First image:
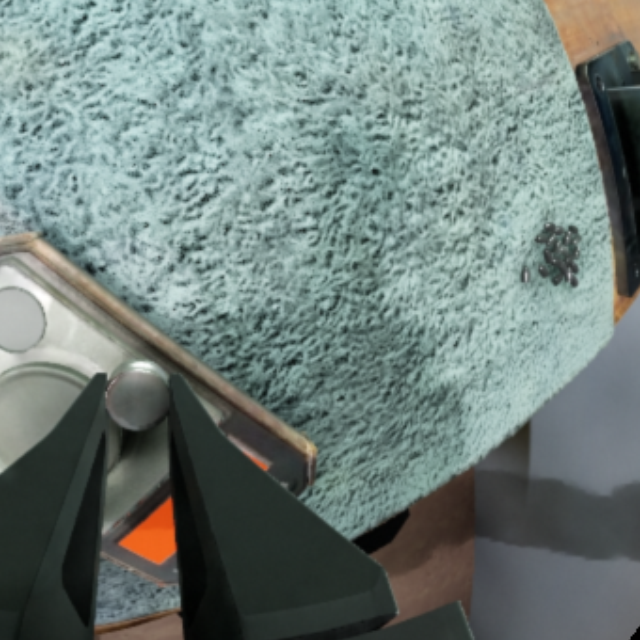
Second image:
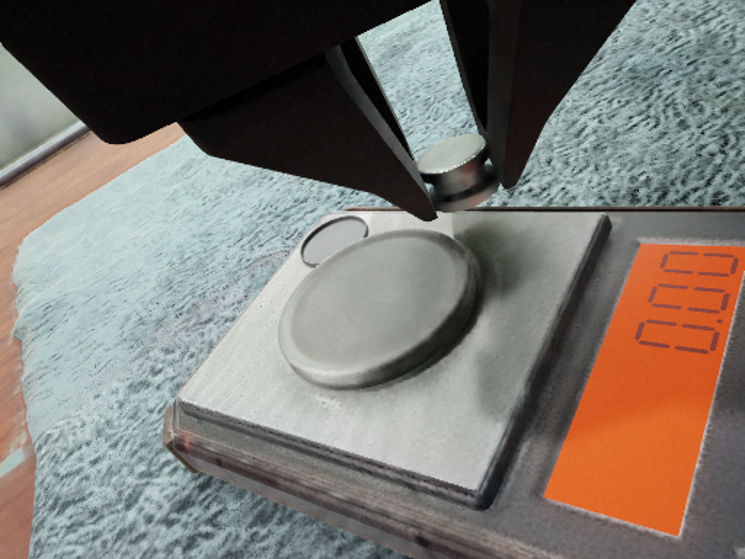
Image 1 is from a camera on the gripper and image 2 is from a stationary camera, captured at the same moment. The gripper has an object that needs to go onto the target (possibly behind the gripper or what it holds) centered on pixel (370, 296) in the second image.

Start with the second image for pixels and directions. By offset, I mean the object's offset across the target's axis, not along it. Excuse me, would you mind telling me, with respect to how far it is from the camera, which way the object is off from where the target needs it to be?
Too far from the camera
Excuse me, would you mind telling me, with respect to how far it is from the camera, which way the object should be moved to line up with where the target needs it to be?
Nearer the camera
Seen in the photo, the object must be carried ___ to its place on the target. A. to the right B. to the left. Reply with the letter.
B
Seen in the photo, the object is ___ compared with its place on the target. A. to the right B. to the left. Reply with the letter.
A
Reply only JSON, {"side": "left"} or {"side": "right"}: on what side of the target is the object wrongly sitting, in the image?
{"side": "right"}
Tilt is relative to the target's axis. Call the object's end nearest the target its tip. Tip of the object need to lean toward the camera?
No
